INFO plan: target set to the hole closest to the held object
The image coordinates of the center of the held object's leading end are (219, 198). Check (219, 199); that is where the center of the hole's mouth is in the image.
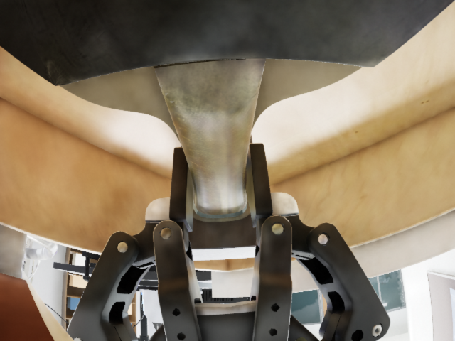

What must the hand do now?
It's lined up and straight, so slide it straight in.
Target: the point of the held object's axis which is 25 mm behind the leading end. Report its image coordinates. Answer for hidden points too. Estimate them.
(218, 180)
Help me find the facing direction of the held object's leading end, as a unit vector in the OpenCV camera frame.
[-0.01, 0.50, 0.87]
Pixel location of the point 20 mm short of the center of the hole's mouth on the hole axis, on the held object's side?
(218, 185)
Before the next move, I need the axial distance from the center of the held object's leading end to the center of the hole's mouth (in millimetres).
1 mm
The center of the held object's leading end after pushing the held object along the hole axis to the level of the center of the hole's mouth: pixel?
(219, 199)
